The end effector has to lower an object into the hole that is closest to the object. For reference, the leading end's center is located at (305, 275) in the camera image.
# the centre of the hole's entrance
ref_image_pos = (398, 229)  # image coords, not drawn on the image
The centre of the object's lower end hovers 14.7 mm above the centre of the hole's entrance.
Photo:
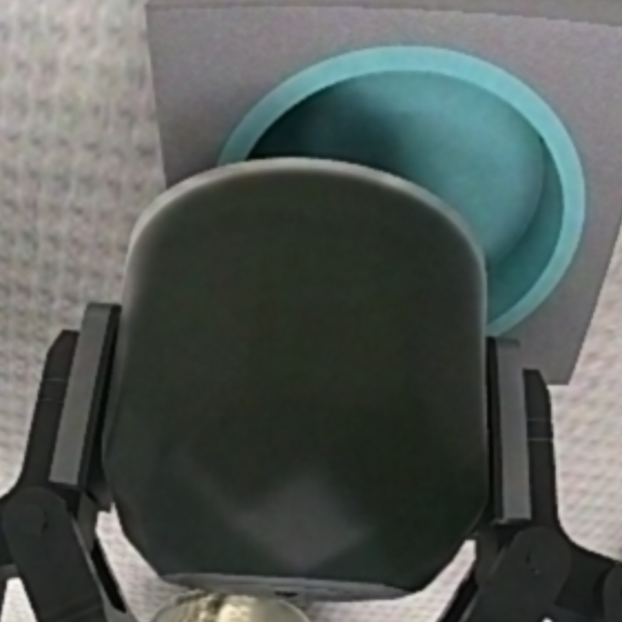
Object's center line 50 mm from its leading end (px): (292, 507)
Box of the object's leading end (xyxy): [130, 158, 484, 351]
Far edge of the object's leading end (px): (319, 351)
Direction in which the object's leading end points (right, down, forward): [0.04, -0.86, 0.50]
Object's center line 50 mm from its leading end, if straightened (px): (295, 467)
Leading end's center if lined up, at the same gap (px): (403, 268)
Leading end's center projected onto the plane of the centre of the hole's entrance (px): (307, 236)

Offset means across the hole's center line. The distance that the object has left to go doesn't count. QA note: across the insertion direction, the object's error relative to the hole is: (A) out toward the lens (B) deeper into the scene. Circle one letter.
B

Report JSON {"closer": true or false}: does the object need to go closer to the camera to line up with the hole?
{"closer": true}

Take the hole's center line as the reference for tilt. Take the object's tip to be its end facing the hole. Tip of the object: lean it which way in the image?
Left

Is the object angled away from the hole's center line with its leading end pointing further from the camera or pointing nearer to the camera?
Nearer

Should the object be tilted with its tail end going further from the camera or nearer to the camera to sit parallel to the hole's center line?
Nearer
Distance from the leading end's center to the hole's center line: 21.2 mm
